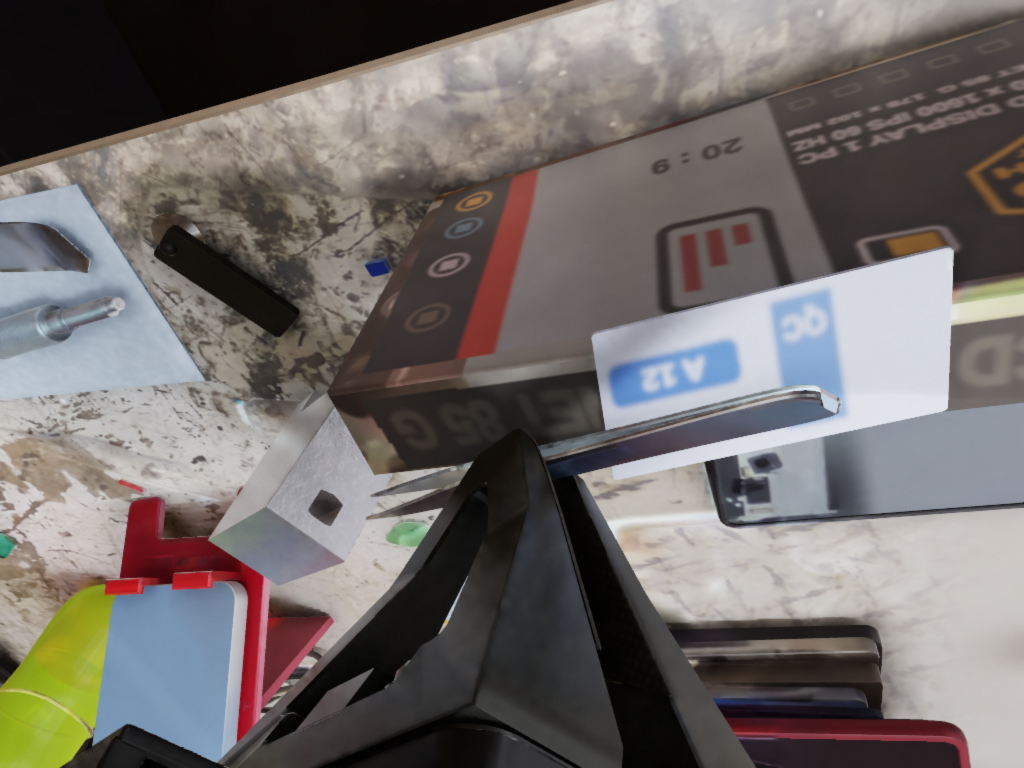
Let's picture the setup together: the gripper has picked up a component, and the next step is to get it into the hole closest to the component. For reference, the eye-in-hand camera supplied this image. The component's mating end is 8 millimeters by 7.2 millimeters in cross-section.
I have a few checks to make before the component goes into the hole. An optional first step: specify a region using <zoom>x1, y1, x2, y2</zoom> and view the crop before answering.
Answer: <zoom>300, 470, 460, 630</zoom>
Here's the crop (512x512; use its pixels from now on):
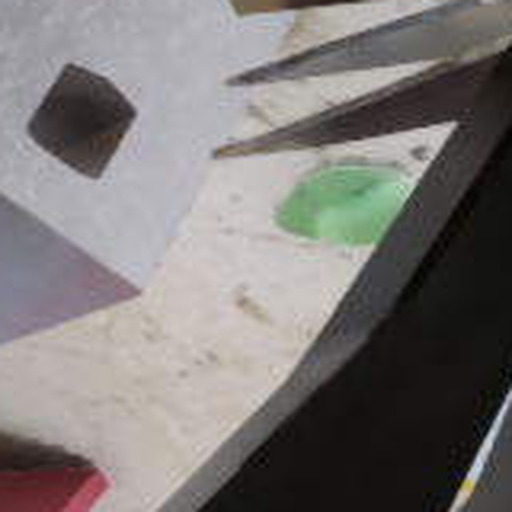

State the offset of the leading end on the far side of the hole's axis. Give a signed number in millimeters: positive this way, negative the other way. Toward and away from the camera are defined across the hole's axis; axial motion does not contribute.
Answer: 3.3

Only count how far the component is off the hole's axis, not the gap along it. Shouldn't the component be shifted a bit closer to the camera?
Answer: Yes

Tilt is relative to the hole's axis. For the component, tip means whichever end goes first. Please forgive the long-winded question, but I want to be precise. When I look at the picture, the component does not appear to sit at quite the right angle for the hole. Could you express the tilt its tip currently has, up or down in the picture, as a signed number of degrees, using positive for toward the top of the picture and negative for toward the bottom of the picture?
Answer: +4°

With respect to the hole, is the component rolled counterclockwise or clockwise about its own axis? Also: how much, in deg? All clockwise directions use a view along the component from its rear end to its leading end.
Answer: counterclockwise, 22°

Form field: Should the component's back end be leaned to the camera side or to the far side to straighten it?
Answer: The back end should be leaned 7° to the far side.

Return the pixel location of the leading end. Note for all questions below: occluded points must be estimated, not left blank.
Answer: (220, 118)

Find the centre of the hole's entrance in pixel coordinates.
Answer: (83, 118)

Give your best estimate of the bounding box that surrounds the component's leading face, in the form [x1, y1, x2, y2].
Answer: [208, 79, 232, 159]

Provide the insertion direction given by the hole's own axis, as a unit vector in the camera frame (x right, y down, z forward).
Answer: [-0.64, 0.35, 0.69]

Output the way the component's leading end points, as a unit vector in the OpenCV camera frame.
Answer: [-0.59, 0.25, 0.77]

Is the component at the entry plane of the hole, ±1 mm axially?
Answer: no

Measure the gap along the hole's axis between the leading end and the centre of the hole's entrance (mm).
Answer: 17.8 mm

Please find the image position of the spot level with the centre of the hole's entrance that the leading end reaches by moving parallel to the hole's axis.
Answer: (134, 157)

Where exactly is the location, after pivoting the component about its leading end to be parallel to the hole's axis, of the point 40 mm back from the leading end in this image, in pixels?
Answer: (456, 12)

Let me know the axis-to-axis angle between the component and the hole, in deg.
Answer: 8°
